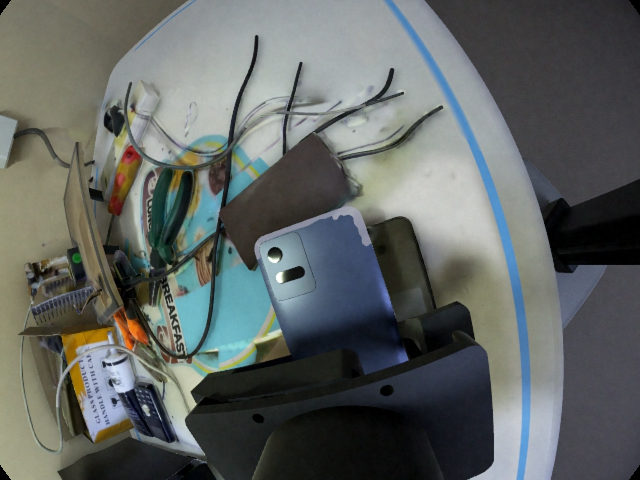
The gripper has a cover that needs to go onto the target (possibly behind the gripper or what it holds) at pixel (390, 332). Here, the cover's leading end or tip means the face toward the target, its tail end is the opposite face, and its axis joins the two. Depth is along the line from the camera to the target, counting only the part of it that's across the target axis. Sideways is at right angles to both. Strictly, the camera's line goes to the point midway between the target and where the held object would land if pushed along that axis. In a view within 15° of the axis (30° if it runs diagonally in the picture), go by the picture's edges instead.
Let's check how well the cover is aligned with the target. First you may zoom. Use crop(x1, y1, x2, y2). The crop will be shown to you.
crop(190, 110, 560, 480)
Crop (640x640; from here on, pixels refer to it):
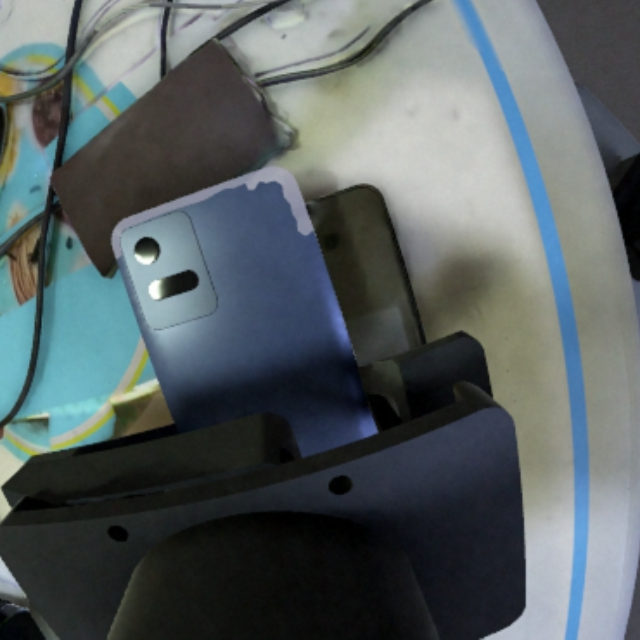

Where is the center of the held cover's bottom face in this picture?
(266, 403)

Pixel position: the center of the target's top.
(346, 384)

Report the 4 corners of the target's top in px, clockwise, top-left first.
(213, 231), (378, 175), (466, 519), (305, 551)

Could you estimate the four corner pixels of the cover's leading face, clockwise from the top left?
(109, 233), (291, 168), (404, 534), (240, 577)

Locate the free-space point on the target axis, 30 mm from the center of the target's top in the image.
(341, 404)

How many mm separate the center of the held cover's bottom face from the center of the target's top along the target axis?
Unclear at this size: probably 31 to 53 mm. A closer look would settle it.

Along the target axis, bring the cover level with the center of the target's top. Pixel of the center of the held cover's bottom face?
(287, 377)

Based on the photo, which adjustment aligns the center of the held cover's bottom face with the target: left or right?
right

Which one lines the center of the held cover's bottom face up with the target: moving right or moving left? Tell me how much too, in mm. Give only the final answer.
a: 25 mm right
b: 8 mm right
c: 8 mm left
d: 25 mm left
a

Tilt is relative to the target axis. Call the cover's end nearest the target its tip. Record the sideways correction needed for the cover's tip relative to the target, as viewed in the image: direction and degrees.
Right, 11.6°

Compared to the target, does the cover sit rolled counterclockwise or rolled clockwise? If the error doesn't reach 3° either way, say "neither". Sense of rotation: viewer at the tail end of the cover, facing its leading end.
neither

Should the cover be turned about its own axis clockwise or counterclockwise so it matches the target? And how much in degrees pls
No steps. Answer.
clockwise, 1.8°
